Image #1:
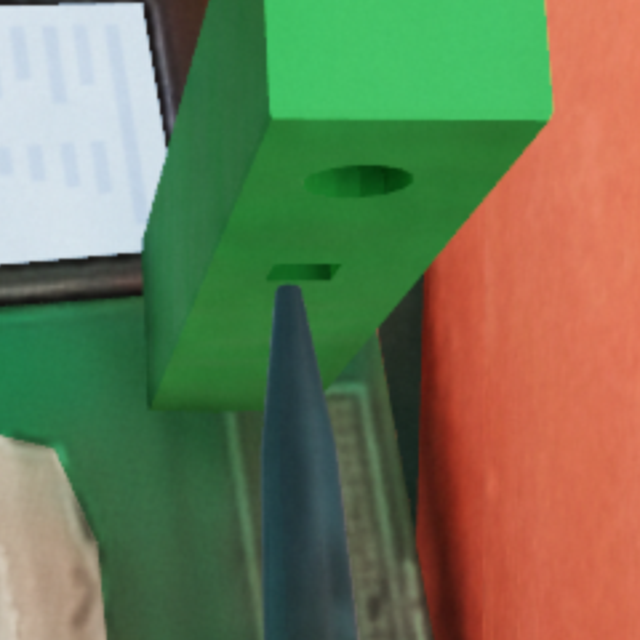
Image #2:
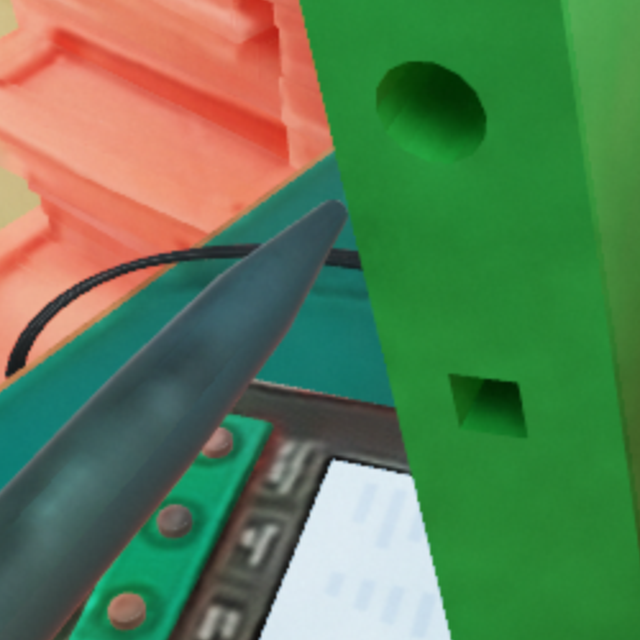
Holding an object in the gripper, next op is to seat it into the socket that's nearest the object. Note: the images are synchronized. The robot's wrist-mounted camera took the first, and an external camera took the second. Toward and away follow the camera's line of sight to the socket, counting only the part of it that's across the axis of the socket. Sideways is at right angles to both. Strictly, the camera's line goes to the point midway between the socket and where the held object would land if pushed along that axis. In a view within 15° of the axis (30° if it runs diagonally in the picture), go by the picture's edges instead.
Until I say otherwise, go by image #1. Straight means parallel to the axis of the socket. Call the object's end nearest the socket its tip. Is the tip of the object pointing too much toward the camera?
No
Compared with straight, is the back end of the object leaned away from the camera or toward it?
Toward the camera
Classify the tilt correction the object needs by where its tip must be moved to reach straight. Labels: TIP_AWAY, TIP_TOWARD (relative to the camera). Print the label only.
TIP_TOWARD
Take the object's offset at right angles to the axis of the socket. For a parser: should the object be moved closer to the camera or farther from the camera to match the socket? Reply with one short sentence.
It should be moved closer to the camera.
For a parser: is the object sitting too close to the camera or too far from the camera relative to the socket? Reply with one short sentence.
It is too far from the camera.
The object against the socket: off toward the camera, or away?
away
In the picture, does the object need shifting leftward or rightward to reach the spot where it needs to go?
It needs shifting rightward.
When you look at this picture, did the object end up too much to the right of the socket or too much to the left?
left
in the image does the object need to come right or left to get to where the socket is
right
